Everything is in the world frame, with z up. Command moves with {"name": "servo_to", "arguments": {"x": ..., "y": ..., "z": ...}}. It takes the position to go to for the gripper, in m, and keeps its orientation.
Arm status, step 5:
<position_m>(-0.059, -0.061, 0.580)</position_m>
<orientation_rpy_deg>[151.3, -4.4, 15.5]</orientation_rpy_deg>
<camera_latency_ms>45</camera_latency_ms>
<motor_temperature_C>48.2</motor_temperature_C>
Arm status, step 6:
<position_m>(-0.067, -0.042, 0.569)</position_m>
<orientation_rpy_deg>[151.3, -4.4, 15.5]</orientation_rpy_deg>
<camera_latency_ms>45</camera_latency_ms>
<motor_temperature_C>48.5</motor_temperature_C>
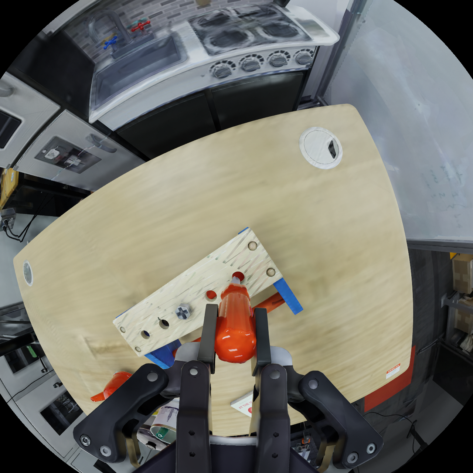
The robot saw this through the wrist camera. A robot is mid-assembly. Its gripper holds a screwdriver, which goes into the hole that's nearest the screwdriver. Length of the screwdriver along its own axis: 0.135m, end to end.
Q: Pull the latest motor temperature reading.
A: 48.5 C
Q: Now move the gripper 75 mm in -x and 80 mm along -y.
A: {"name": "servo_to", "arguments": {"x": -0.142, "y": -0.122, "z": 0.569}}
